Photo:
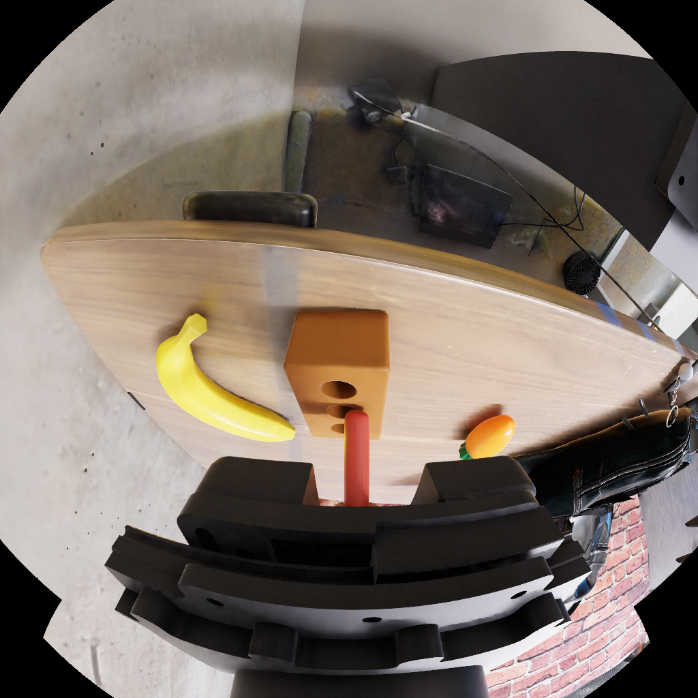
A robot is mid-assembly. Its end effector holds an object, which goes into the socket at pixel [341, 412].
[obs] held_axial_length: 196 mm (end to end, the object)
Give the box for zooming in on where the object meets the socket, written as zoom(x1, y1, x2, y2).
zoom(300, 370, 430, 500)
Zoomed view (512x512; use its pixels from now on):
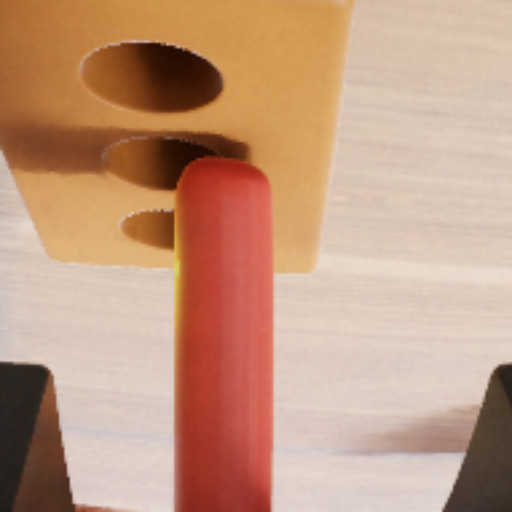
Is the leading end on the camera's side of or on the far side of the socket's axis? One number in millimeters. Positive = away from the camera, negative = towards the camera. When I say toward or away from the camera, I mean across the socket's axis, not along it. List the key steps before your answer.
Leading end at (223, 164), socket at (164, 166)
Gap along the axis ≈ 1.7 mm
Pushed straight in, it lands at (224, 155)
Its miss has a component of 15.3 px towards the camera
Scale that way ≈ 2.76 px/mm
Offset = 15.3 / 2.76 = 5.5 mm
Answer: -5.5
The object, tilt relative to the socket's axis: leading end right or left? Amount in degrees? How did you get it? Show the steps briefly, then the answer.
Leading end at (223, 164)
30 mm back along its center line: (207, 349)
If it were straight, that would be at (212, 348)
The difference has a component of 4.3 px left
At about 6.95 px/mm, that's 4.3 / 6.95 = 0.6 mm
Its rear end leans asin(0.6 / 30) = 1° that way, so its leading end points right
Answer: 1 degree right
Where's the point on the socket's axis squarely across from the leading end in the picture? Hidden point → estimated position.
(163, 175)
